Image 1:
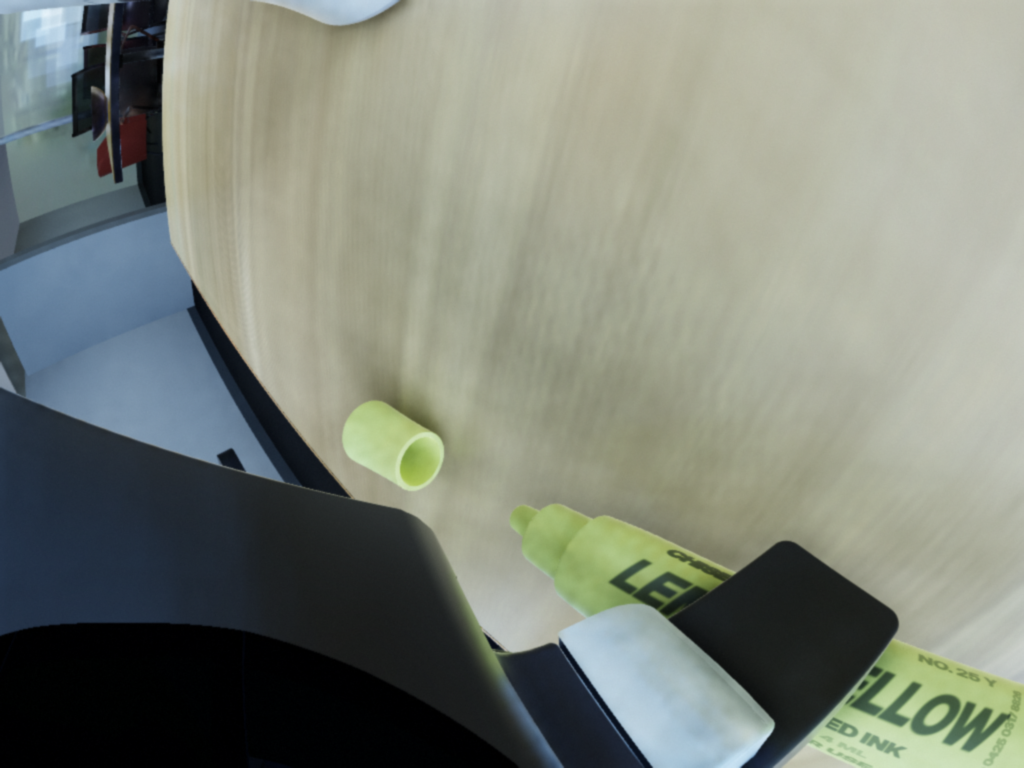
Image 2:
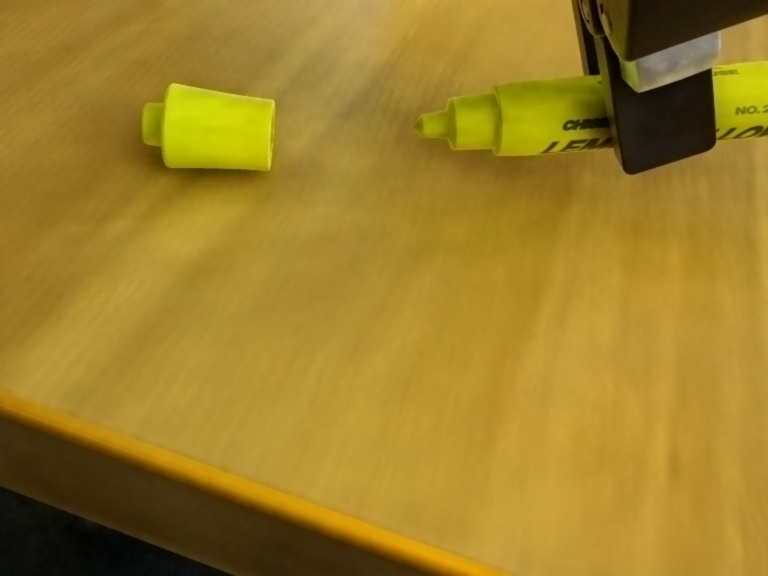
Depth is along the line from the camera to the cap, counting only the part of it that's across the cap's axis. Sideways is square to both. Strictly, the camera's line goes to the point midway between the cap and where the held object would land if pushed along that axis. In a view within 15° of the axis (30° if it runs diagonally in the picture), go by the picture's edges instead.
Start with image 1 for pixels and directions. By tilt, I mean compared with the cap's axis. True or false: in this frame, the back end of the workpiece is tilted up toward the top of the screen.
False
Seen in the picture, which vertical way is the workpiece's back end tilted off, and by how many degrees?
Down, 4°
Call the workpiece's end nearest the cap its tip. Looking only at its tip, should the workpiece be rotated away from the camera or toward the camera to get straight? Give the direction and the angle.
Toward the camera, 9°
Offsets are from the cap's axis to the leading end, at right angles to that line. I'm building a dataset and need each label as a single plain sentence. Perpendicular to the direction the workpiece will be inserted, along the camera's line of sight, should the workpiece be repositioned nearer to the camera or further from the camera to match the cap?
It should be repositioned further from the camera.
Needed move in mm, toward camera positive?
-5.4 mm
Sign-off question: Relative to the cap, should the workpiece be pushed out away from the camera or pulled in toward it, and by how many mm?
Out away from the camera, 5.4 mm
